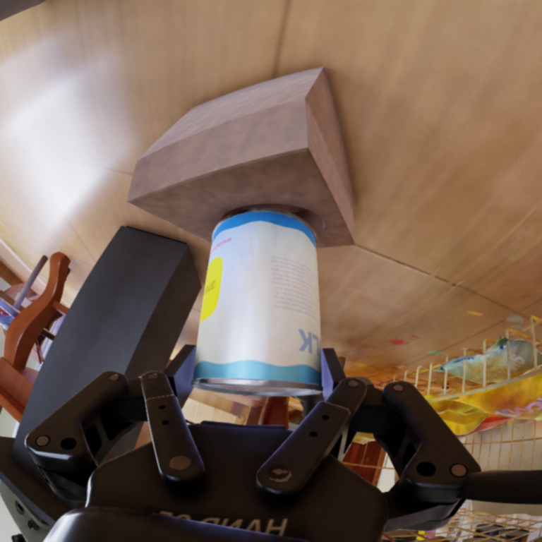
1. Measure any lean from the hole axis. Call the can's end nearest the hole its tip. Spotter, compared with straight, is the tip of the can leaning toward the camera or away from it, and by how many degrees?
Away from the camera, 17°

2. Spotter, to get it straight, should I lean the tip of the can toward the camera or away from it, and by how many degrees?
Toward the camera, 17°

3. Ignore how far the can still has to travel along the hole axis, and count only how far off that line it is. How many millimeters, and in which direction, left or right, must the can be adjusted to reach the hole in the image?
5.4 mm, right
